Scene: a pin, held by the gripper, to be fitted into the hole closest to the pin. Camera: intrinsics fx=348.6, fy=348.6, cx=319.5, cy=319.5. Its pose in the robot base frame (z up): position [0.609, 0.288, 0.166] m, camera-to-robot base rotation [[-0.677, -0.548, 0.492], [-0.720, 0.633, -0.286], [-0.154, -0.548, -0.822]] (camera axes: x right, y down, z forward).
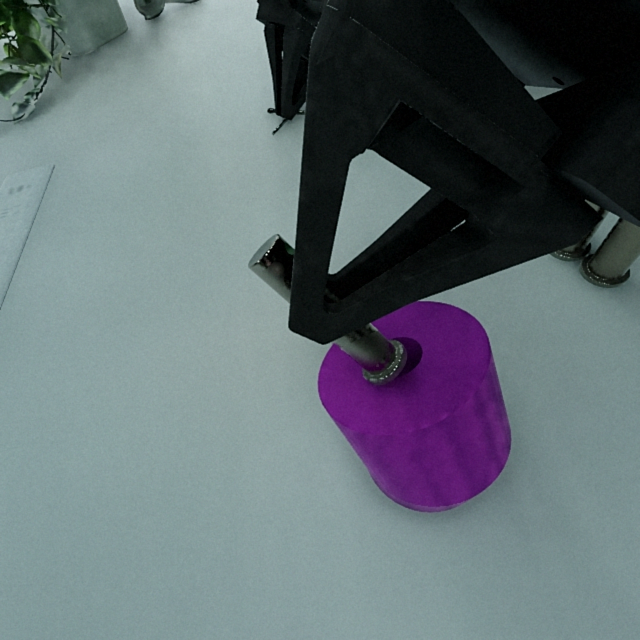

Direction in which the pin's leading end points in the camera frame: [0.68, 0.60, 0.42]

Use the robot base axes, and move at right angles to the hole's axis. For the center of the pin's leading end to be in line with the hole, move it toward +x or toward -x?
+x
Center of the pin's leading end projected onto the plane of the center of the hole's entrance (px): [390, 372]

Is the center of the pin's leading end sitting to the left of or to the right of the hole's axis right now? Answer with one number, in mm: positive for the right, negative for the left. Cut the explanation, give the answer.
-4.3

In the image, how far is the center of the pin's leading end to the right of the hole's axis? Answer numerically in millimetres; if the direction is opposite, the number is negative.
-4.3

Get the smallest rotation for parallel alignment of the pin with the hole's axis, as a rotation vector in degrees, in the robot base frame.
[12, -11, -6]

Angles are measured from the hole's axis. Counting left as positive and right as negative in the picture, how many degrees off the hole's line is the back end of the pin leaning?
17°

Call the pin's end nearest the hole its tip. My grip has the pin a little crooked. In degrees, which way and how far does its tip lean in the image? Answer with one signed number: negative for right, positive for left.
-17°
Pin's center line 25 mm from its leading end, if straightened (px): [363, 317]

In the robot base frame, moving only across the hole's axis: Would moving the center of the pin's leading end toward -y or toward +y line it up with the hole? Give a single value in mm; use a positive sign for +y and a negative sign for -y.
-7.3
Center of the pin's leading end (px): [386, 364]
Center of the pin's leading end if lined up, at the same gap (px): [391, 348]

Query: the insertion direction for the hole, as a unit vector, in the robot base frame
[-0.43, 0.00, -0.90]

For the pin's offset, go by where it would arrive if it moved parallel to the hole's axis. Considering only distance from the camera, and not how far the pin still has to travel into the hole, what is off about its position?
It is too close to the camera

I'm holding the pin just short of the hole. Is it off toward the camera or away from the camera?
It's off toward the camera.
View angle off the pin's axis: 53°
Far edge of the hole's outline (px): [387, 340]

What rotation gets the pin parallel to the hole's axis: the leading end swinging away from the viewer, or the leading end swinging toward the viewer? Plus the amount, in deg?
4° away

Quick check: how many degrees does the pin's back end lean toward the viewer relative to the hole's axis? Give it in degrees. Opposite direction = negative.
-4
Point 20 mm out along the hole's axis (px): [378, 321]
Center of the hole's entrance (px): [395, 356]

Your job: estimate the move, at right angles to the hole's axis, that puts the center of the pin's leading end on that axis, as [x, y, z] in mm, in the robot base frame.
[3.8, -7.3, -1.8]
